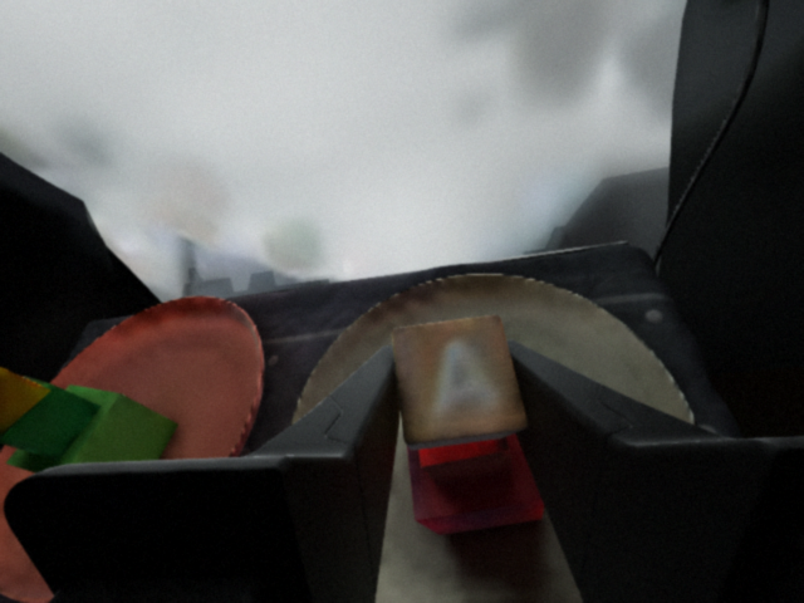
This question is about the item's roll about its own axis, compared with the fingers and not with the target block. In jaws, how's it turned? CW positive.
-5.1°

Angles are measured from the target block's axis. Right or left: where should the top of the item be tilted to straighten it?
left

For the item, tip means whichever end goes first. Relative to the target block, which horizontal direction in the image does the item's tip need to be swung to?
Right

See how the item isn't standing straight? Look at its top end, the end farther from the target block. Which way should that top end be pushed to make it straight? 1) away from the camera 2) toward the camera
1
